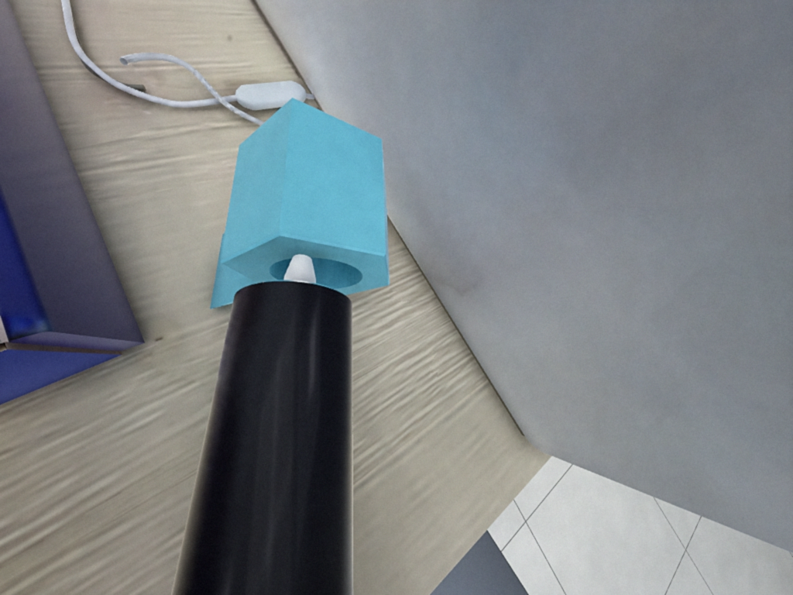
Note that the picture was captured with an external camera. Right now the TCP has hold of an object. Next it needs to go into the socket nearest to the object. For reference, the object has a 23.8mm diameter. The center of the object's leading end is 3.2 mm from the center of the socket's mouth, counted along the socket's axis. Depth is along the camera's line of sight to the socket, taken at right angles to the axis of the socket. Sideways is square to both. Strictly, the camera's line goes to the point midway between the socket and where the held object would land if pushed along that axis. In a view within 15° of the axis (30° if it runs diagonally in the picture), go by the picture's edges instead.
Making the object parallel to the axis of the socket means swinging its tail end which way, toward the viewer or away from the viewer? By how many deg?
8° away
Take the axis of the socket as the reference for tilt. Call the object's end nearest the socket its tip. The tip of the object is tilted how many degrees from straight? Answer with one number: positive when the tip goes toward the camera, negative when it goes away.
-8°
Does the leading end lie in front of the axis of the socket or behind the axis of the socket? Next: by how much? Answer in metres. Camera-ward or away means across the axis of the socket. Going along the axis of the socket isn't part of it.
0.0196 m in front
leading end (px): (302, 259)
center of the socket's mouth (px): (318, 276)
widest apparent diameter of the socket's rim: 94 px
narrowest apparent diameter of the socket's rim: 31 px
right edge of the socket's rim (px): (361, 279)
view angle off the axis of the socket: 70°
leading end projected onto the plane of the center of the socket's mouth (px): (303, 247)
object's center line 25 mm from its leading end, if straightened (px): (295, 366)
